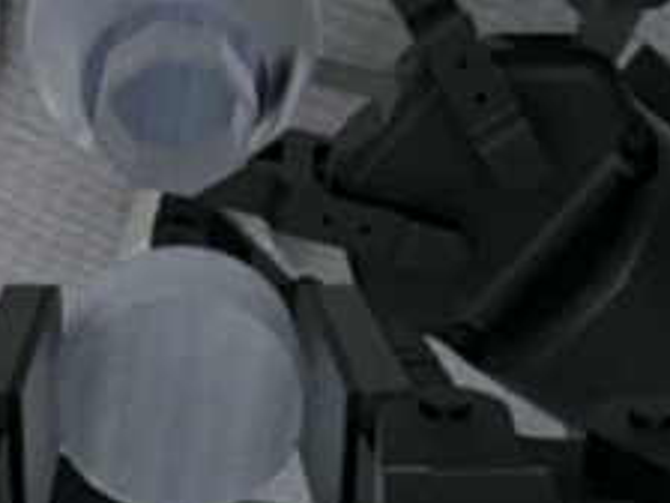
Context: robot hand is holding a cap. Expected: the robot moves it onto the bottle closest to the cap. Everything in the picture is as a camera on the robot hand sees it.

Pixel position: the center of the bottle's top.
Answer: (175, 126)
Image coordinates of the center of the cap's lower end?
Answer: (179, 357)
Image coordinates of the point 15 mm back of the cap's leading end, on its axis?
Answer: (180, 403)
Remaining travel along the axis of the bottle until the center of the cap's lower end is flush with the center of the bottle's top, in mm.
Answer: 38 mm
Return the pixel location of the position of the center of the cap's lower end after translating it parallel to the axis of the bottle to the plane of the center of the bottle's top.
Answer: (175, 210)
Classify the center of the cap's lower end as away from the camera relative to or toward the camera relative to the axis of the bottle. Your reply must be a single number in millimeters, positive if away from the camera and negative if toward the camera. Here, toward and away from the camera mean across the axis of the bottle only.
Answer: 15
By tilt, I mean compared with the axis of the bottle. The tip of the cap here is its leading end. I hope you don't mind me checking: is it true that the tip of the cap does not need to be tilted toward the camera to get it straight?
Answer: No
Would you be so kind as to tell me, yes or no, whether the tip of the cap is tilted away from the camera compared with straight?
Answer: Yes
